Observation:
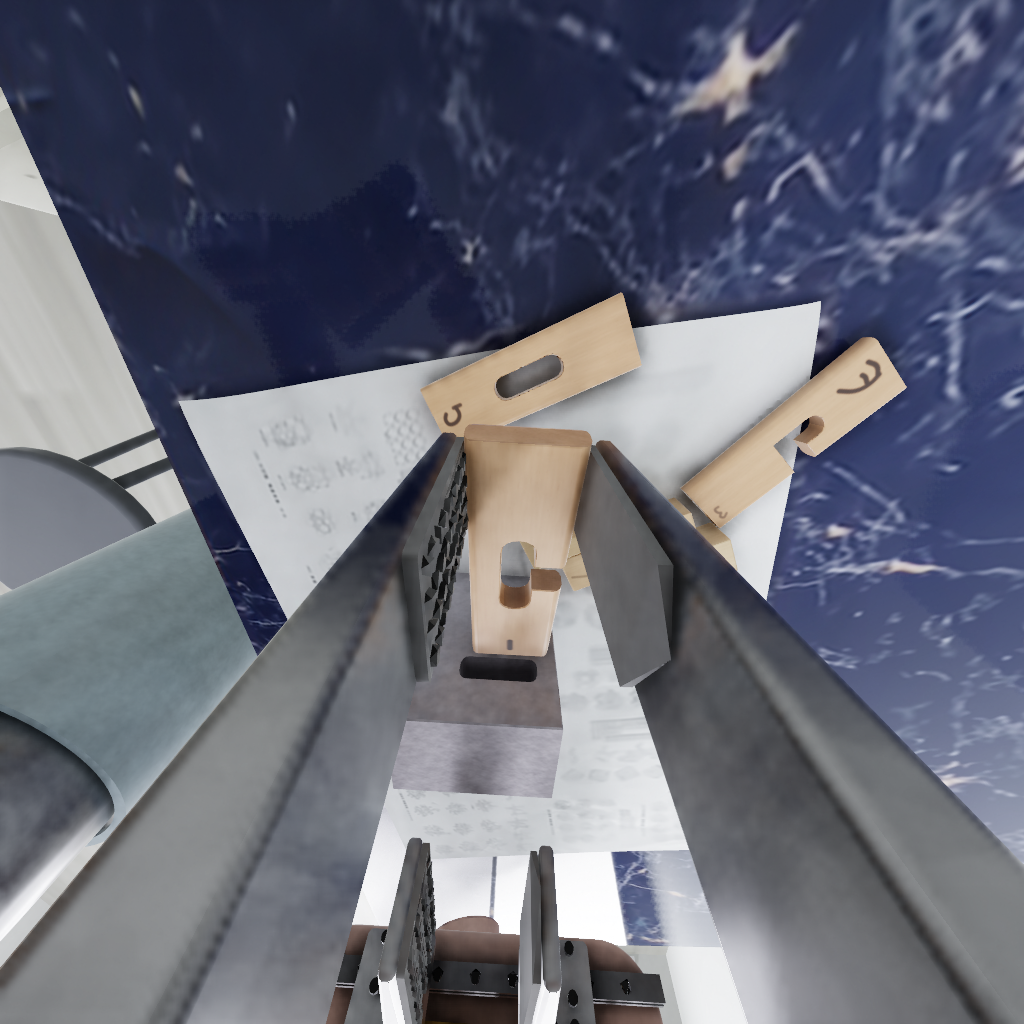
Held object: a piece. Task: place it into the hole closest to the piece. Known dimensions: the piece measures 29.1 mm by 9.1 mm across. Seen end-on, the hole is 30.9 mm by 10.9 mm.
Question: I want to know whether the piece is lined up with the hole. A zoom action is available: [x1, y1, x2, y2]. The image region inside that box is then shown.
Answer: [310, 310, 720, 720]
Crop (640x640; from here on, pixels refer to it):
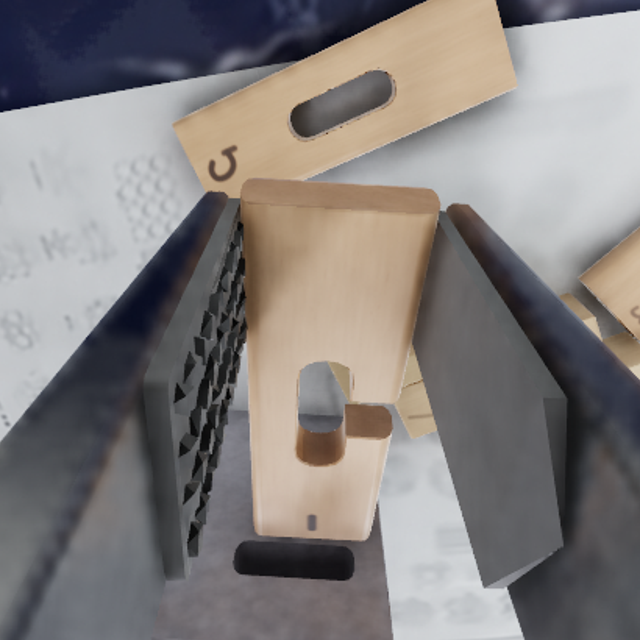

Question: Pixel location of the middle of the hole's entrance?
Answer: (294, 559)

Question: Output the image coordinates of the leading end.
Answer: (312, 522)

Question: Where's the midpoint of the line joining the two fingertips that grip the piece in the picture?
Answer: (333, 273)

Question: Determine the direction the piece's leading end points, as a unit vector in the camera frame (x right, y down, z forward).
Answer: [-0.05, 0.77, 0.63]

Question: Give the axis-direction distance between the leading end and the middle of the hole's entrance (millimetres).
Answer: 11.2

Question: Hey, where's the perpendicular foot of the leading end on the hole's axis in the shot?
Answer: (296, 526)

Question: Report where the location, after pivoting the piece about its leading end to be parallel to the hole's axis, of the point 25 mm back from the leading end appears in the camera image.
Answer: (317, 440)

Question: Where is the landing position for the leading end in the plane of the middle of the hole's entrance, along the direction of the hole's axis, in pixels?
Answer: (310, 555)

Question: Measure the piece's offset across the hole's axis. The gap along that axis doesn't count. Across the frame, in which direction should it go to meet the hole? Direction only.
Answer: left

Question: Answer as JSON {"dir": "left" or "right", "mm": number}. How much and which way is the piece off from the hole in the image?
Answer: {"dir": "right", "mm": 4.0}

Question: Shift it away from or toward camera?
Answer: Toward

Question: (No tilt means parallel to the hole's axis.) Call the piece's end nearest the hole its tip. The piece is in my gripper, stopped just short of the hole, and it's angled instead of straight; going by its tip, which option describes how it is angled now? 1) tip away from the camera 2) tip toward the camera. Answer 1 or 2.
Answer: 1

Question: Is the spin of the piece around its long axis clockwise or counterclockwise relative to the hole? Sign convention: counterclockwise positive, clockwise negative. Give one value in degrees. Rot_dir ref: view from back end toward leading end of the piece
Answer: +1
